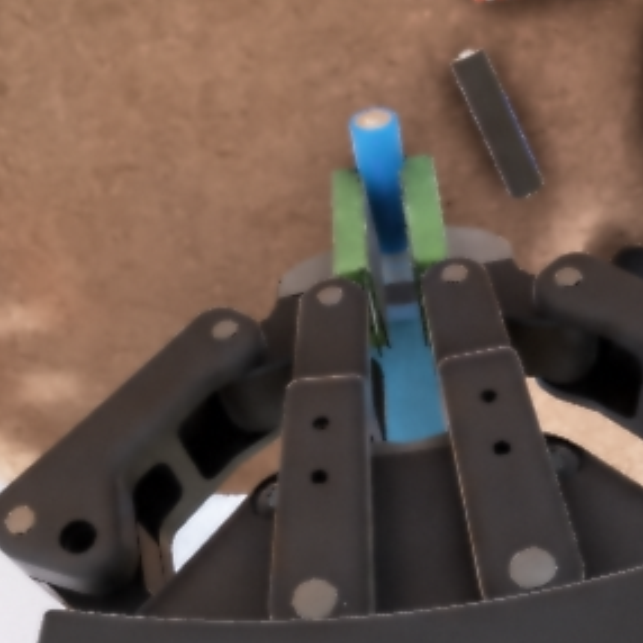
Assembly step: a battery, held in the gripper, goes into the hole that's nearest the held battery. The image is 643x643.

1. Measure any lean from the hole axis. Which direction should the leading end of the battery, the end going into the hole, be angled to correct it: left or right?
left

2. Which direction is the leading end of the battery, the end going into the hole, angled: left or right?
right

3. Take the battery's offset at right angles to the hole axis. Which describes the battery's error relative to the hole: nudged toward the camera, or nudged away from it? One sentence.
It's nudged away from the camera.

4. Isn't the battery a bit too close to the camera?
No

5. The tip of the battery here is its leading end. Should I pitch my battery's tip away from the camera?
No.

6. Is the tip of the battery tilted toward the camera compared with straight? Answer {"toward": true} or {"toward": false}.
{"toward": false}
